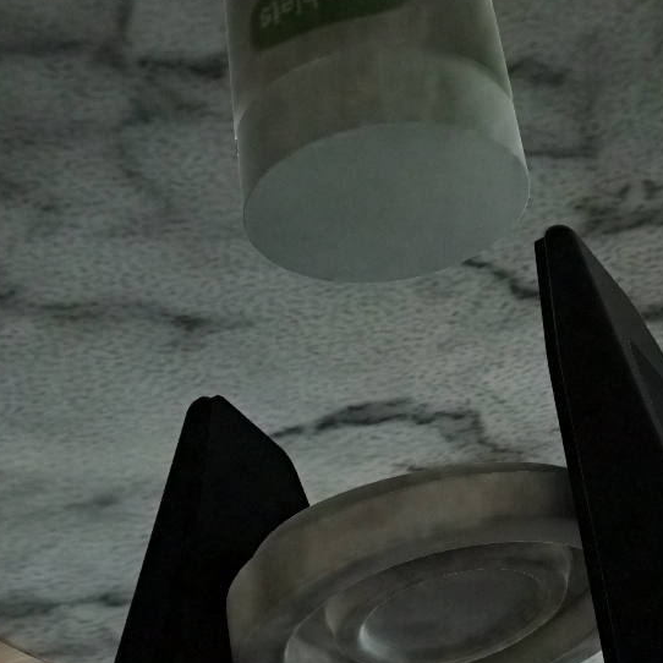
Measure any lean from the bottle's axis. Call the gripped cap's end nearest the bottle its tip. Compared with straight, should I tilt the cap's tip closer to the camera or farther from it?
Closer to the camera.
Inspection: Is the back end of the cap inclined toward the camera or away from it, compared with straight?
The back end is inclined 5° toward the camera.
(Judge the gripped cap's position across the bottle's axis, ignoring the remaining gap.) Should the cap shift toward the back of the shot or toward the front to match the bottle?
Toward the back
